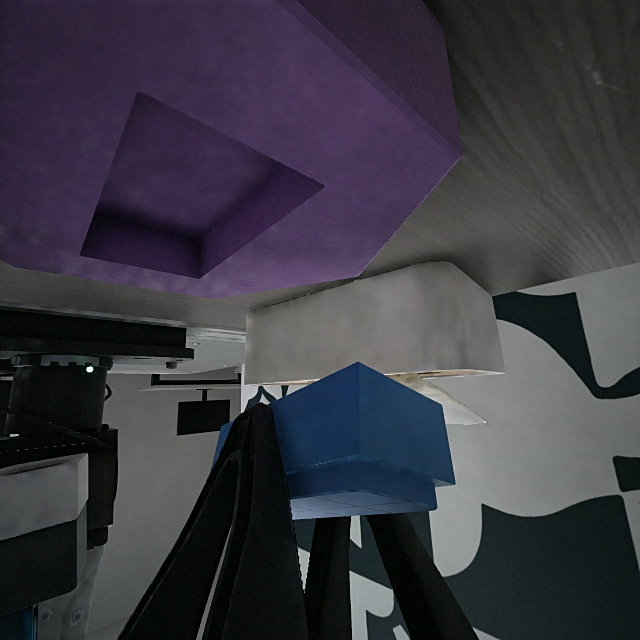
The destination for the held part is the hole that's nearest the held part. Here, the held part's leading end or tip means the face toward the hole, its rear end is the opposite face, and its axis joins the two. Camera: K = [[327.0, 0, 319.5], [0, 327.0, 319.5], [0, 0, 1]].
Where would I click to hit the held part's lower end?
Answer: [318, 416]
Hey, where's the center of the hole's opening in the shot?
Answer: [182, 226]
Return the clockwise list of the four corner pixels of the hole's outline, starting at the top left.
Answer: [137, 89], [326, 186], [199, 279], [79, 255]
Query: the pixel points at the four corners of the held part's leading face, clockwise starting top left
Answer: [220, 425], [358, 360], [443, 404], [295, 447]
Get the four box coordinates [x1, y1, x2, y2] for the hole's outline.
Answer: [79, 89, 326, 279]
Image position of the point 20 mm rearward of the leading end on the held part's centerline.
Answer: [313, 490]
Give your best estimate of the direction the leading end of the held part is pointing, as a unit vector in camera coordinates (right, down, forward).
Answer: [0.06, -0.80, 0.60]
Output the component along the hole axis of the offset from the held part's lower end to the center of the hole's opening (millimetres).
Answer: 47.1 mm
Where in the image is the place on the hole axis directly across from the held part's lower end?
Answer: [170, 432]
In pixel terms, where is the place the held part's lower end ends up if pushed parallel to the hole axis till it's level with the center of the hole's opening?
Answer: [312, 268]
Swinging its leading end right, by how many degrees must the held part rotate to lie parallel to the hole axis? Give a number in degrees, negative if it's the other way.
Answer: -9.7
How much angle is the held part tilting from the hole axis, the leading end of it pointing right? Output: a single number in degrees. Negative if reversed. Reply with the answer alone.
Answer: +9.7
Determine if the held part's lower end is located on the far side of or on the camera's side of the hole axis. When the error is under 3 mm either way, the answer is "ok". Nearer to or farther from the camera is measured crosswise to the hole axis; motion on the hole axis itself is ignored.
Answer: Far side
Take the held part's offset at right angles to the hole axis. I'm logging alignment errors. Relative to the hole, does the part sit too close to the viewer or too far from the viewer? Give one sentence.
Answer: It sits too far from the viewer.
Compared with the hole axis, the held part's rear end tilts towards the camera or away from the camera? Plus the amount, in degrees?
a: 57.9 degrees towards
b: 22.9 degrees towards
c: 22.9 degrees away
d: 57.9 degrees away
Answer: b
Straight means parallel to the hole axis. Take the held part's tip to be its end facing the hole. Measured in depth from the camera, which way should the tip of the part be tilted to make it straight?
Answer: Toward the camera
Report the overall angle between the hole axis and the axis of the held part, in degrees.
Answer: 24.7 degrees
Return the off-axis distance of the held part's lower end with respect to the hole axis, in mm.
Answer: 42.9 mm
